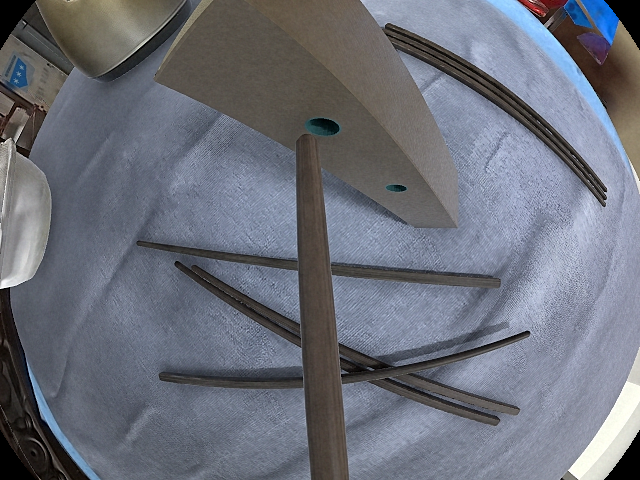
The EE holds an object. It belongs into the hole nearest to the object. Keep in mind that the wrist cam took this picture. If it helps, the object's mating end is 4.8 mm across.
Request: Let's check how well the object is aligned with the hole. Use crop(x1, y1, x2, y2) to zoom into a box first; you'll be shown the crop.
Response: crop(210, 40, 400, 230)
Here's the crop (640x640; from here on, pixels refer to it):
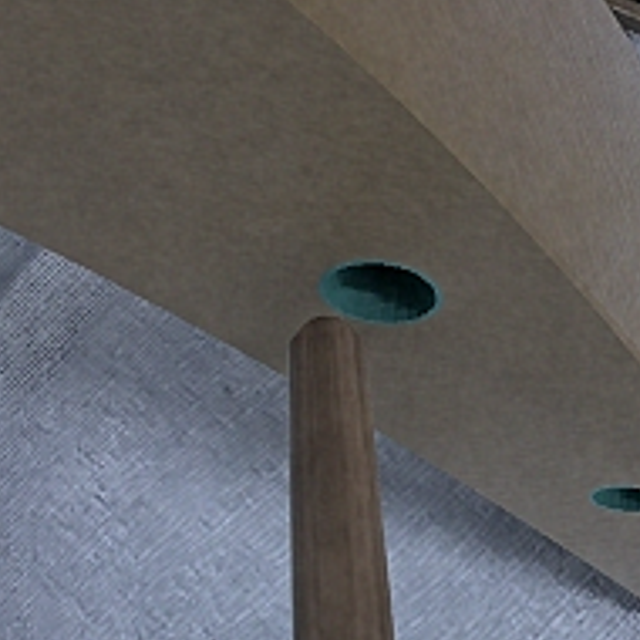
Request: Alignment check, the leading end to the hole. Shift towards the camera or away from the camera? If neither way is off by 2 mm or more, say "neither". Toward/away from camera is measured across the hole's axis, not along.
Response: neither
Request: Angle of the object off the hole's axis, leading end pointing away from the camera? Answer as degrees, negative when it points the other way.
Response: 20.8
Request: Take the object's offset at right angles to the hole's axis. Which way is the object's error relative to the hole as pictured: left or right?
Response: Left
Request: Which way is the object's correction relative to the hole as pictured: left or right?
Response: Right
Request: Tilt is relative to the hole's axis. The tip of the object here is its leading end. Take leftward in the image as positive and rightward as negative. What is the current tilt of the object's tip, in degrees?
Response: 8.5°
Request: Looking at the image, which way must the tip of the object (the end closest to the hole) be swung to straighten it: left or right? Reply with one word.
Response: right
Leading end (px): [325, 335]
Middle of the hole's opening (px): [380, 294]
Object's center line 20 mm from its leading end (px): [342, 620]
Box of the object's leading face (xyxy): [287, 306, 363, 362]
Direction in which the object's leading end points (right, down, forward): [-0.07, -0.90, 0.44]
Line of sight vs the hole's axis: 58.6°
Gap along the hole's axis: 3.7 mm
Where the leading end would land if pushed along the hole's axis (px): [333, 285]
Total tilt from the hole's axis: 22.4°
